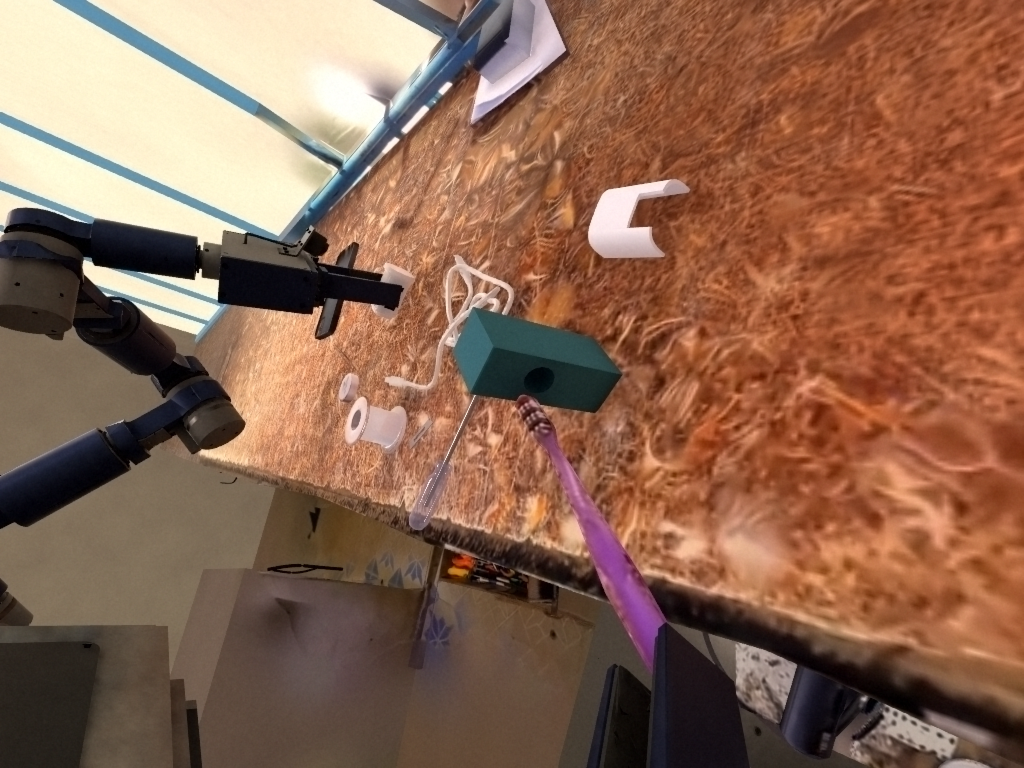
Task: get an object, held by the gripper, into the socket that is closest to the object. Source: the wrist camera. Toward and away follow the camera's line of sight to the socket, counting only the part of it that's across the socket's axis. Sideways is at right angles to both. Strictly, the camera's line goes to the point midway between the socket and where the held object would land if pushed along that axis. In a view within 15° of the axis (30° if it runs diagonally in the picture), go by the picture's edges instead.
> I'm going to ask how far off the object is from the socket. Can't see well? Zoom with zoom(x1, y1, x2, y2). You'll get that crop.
zoom(470, 350, 600, 480)
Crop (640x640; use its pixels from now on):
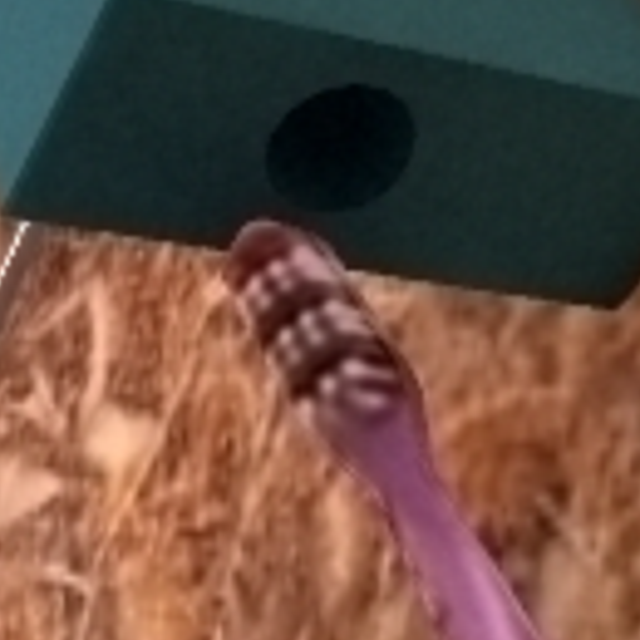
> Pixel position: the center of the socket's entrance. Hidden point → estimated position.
(340,151)
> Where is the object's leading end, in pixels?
(264,241)
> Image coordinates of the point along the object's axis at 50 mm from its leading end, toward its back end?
(451,578)
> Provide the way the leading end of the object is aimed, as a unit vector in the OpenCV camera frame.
[-0.33, -0.61, 0.72]
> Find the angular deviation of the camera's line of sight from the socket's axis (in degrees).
46°
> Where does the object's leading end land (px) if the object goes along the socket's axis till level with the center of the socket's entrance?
(239,193)
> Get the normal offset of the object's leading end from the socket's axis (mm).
12.3 mm
